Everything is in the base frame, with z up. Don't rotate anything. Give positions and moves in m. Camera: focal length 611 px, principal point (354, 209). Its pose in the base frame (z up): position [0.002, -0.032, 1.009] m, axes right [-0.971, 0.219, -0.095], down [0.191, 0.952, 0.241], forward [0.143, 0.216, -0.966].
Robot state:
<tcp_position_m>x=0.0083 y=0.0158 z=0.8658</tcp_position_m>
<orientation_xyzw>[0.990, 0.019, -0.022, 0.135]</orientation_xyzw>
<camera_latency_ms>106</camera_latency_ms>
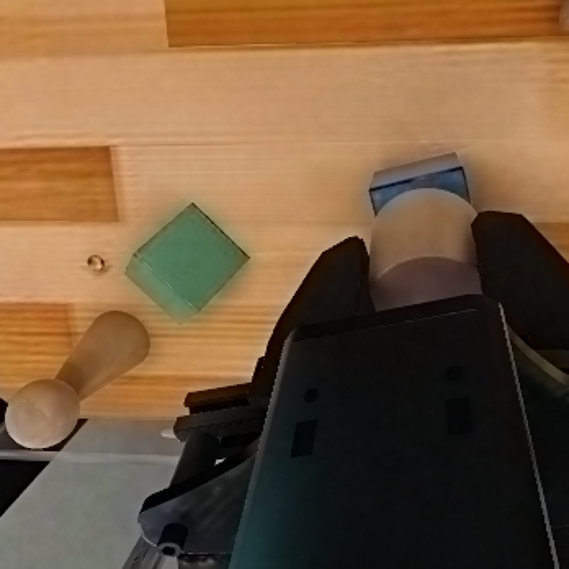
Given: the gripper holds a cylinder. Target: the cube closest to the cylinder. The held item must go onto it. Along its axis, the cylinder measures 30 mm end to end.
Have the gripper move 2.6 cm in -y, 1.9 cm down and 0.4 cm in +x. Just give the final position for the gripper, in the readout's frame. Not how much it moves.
x=0.0123 y=-0.0102 z=0.8468
